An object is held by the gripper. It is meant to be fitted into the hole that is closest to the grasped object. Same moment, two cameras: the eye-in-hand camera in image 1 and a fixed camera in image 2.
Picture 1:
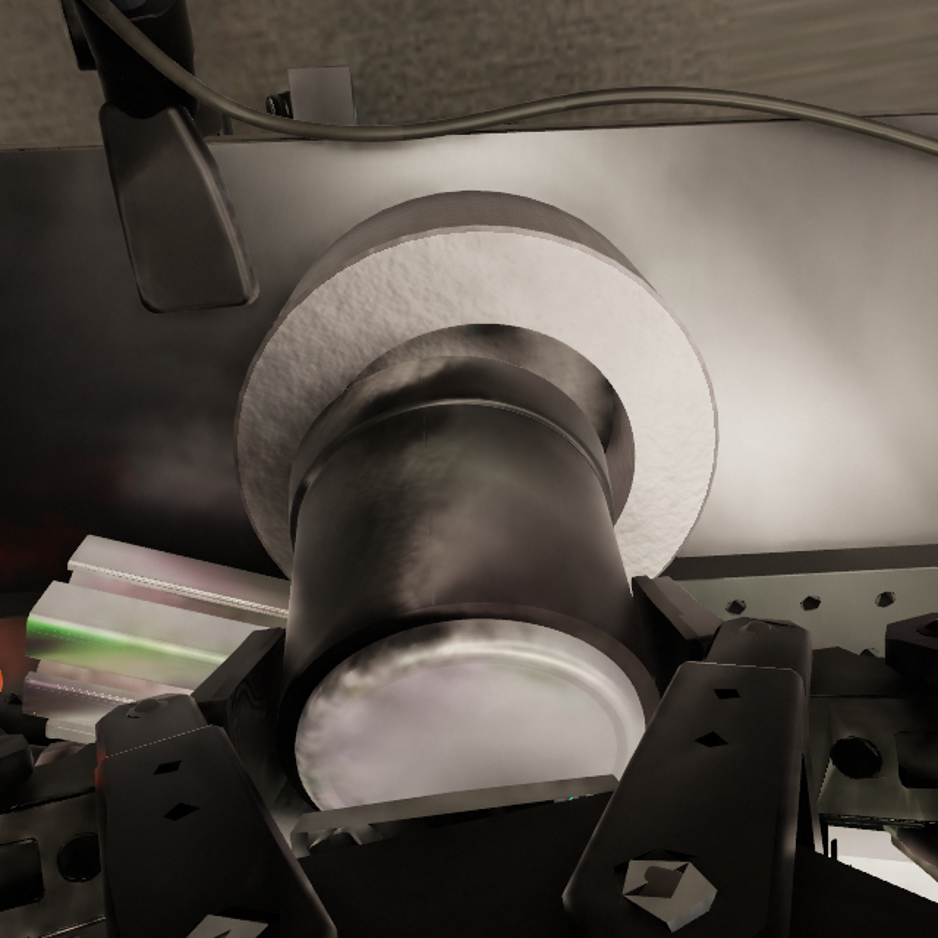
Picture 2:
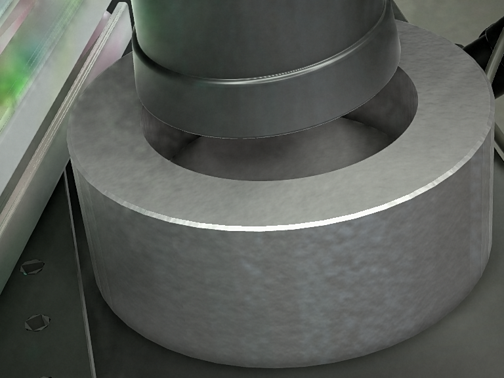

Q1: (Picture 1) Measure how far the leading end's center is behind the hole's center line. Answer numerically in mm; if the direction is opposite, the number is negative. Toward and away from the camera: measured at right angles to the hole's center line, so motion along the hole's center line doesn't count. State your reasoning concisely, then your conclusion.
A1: Picture 1: leading end at (450, 498), hole at (478, 474)
Picture 2: leading end at (267, 63), hole at (278, 102)
Let g be the gap along the axis, d the offset away from picture 1's camera, and s the offset to the right in picture 1
s ≈ -7.0 mm
In picture 1 it looks 5.1 mm out along the axis: 0.5 g + 0.86 d + 0.03 s = 5.1
In picture 2 it looks 11.3 mm out along the axis: 0.86 g - 0.08 d - 0.5 s = 11.3
Solving: g = 9.1 mm, d = 0.9 mm
So: 0.9
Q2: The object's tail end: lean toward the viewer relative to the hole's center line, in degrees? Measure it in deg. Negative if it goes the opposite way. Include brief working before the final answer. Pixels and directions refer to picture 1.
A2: Leading end at (450, 498)
50 mm back along its center line: (460, 657)
If it were straight, that would be at (452, 645)
The difference has a component of 13.0 px away from the viewer
At about 4.14 px/mm, that's 13.0 / 4.14 = 3.1 mm
Its tail end leans asin(3.1 / 50) = 4° that way, so its leading end points toward the viewer
So: -4
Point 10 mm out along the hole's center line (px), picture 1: (479, 495)
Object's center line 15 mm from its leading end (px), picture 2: (259, 16)
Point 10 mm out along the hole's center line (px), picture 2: (275, 71)
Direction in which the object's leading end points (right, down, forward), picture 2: [0.15, 0.80, 0.59]
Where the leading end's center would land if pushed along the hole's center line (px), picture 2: (270, 91)
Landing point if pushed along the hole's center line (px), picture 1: (450, 478)
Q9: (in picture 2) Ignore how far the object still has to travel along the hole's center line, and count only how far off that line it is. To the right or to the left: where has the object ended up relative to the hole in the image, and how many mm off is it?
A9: To the left, 2.0 mm
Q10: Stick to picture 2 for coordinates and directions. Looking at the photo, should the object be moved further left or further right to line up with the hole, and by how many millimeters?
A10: Further right, 2.0 mm
